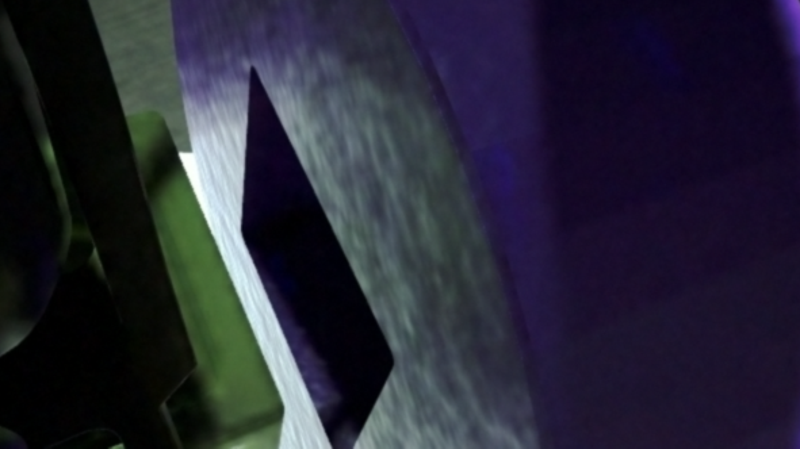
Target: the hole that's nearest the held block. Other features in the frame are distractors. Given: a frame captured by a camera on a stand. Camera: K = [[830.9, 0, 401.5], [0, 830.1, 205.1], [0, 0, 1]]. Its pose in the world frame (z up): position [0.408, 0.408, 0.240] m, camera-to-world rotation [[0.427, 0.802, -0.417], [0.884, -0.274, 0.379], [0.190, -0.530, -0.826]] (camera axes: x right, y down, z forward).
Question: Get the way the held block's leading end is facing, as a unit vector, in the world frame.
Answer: [0.00, 1.00, 0.01]
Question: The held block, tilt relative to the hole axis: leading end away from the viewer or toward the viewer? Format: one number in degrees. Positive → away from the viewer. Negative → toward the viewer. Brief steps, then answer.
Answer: If it were straight, the held block would be seen about 82° from end-on
It's seen about 82° from end-on
Its rear end leans 82 - 82 = 0°
Answer: 0
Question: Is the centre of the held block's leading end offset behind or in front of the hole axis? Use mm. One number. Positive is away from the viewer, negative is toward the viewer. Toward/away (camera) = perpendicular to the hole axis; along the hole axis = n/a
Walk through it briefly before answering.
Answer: Leading end at [221, 325], hole at [299, 281]
Gap along the axis ≈ 14.7 mm
Pushed straight in, it lands at [302, 297]
Its miss has a component of 2.2 px away from the viewer
Scale that way ≈ 1.41 px/mm
Offset = 2.2 / 1.41 = 1.6 mm
Answer: 1.6
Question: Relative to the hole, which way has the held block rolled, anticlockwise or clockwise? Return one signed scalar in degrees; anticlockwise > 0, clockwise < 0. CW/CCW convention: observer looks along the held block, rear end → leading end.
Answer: 2
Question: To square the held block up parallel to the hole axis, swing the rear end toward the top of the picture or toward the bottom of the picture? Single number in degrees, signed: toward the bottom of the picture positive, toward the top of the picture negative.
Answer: -1
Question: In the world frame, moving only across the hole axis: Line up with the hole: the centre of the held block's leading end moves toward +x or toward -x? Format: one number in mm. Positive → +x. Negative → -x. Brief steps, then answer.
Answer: Move toward the bottom of the picture ≈ -2.7 mm, along [0.92, 0.00, -0.39]
Move away from the viewer ≈ -1.6 mm, along [-0.39, 0.00, -0.92]
x: -2.7 × 0.92 + -1.6 × -0.39 = -1.9 mm
Answer: -1.9
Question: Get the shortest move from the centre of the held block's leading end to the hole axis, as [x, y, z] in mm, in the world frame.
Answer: [-1.9, 0.0, 2.5]
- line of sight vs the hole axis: 76°
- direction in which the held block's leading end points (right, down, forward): [0.88, -0.28, 0.37]
